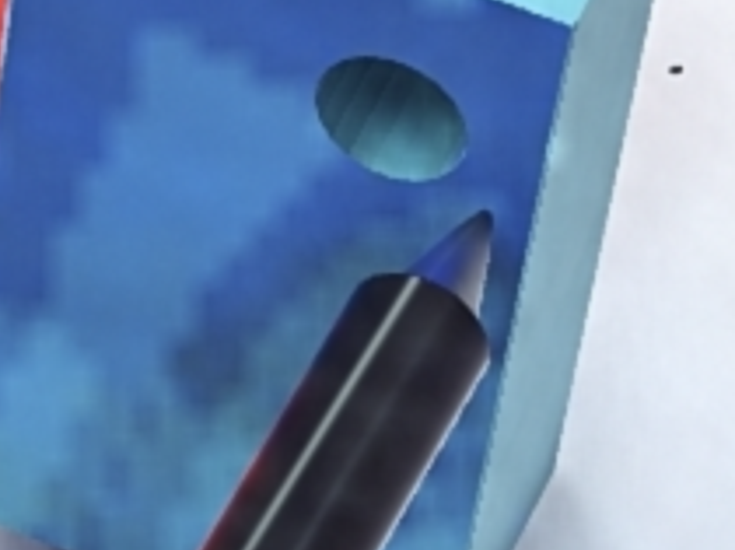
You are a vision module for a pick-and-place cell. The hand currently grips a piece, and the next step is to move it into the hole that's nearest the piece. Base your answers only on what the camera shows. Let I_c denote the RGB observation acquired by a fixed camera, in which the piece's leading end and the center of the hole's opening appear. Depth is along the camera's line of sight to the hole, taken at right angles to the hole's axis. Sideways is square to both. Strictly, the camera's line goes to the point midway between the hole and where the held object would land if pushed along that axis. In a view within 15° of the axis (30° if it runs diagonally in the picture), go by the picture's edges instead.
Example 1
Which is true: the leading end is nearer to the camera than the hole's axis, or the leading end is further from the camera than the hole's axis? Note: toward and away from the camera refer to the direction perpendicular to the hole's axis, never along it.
Further

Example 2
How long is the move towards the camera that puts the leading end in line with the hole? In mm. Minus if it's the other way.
+3
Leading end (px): [486, 214]
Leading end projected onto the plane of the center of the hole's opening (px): [490, 207]
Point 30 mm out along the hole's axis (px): [221, 428]
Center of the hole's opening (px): [391, 118]

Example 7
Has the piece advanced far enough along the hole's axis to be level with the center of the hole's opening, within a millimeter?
Yes
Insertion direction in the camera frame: [0.34, -0.67, 0.66]

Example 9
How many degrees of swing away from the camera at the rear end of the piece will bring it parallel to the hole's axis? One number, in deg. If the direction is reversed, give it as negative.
-5

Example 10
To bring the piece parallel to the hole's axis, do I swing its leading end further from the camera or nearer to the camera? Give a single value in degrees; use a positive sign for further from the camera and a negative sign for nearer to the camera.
+5

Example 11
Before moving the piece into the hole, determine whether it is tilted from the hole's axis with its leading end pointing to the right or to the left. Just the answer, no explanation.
Right
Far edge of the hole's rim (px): [365, 167]
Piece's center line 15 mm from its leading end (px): [393, 375]
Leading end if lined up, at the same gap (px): [386, 126]
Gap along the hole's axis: 1 mm
